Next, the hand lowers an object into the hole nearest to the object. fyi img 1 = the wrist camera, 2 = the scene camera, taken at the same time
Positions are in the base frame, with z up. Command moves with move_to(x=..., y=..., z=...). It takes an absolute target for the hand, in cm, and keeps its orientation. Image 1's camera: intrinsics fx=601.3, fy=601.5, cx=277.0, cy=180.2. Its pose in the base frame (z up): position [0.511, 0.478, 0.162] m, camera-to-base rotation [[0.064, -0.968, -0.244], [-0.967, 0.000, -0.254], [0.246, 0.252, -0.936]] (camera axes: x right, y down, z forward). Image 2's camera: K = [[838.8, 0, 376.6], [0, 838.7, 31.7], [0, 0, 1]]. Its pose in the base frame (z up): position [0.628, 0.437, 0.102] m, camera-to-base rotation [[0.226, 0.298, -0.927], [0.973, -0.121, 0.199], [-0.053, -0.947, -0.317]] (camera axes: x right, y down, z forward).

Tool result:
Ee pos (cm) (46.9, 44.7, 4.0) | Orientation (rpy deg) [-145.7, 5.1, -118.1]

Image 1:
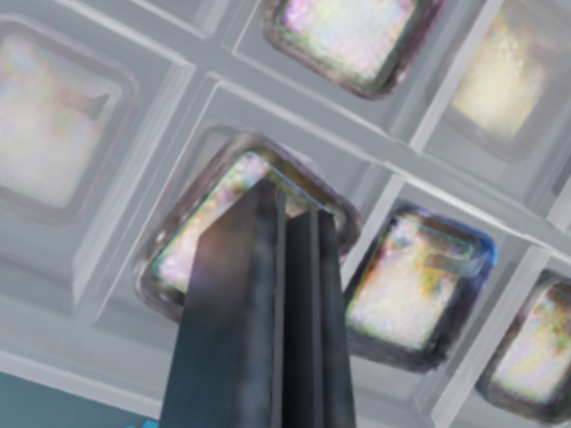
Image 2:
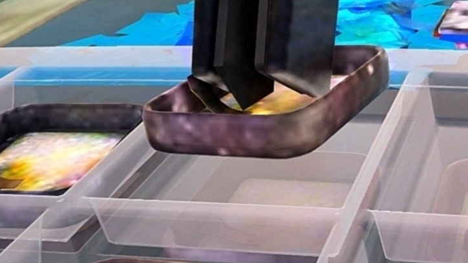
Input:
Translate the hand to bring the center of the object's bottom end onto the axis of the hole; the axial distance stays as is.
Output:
move_to(x=46.7, y=44.5, z=4.0)
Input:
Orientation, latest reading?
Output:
[-145.7, 5.1, -118.1]
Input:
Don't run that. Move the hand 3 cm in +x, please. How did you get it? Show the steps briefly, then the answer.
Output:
Now at (46.9, 44.7, 4.0)
Move by (3.0, 0.0, 0.0)
x: 46.9 + 3.0 = 49.9
y: 44.7 + 0.0 = 44.7
z: 4.0 + 0.0 = 4.0
Answer: move_to(x=49.9, y=44.7, z=4.0)
